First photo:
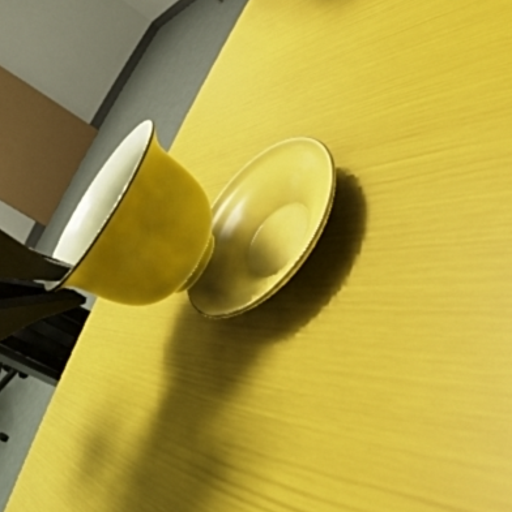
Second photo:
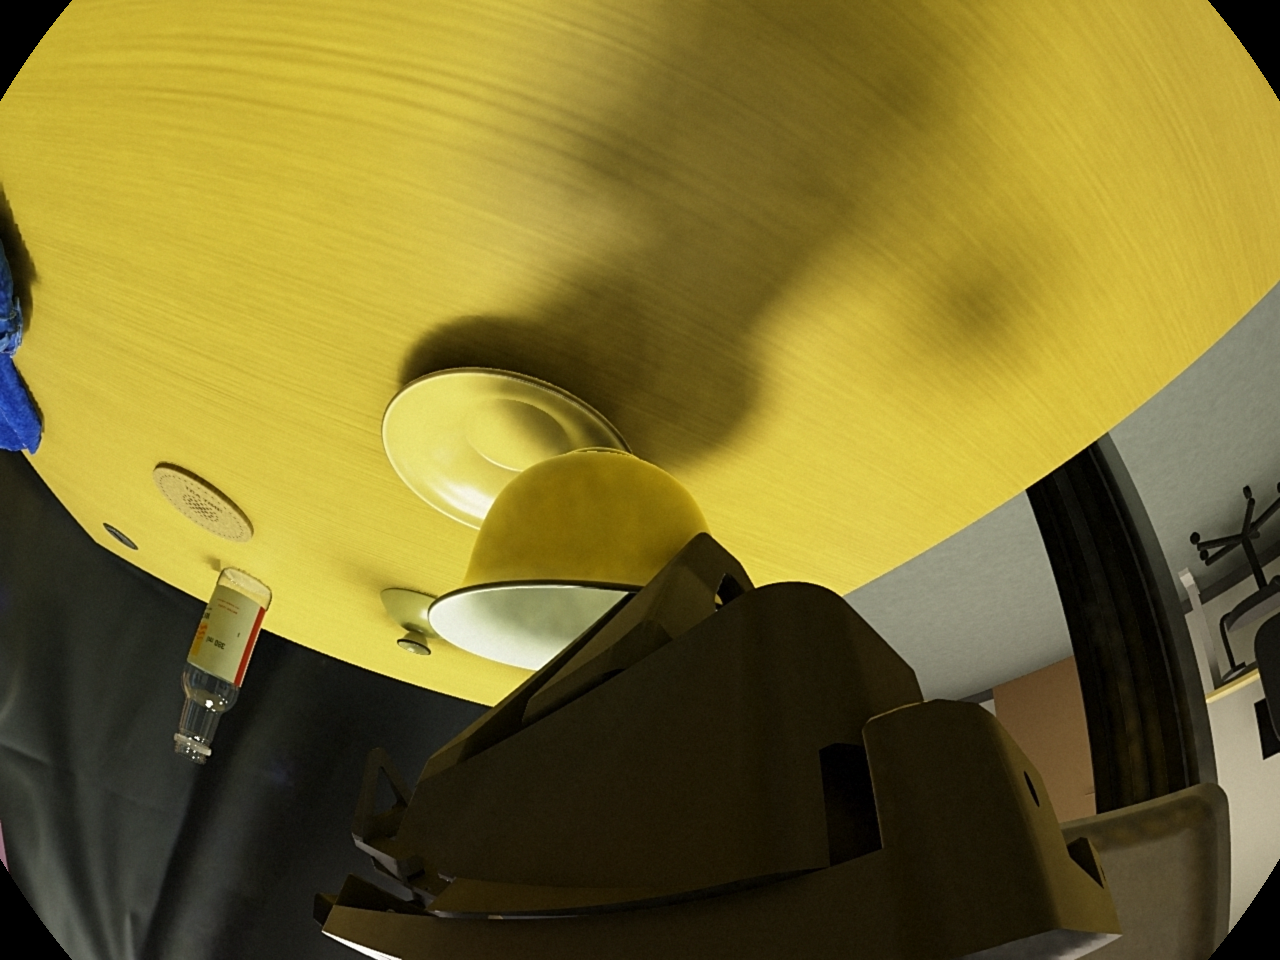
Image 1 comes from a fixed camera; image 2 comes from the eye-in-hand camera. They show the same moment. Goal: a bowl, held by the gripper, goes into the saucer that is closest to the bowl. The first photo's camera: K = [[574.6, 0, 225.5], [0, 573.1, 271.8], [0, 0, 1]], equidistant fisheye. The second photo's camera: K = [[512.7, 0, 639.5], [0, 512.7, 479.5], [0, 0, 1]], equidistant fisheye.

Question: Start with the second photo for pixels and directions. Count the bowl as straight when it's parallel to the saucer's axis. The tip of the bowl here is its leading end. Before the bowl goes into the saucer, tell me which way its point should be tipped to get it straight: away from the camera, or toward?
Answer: Away
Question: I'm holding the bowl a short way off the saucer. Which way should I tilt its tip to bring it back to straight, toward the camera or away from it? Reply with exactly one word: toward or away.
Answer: away
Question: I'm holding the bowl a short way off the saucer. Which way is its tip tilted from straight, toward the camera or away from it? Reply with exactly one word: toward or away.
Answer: toward
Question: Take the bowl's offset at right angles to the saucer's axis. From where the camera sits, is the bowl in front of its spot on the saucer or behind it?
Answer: in front
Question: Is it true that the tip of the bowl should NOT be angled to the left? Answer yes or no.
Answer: yes
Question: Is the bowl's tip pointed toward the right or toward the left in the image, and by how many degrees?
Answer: Toward the left, 5.7°
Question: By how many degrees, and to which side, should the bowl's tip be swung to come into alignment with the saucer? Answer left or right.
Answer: 5.7 degrees, right
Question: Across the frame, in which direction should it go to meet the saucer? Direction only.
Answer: left
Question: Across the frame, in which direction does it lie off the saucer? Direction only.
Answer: right
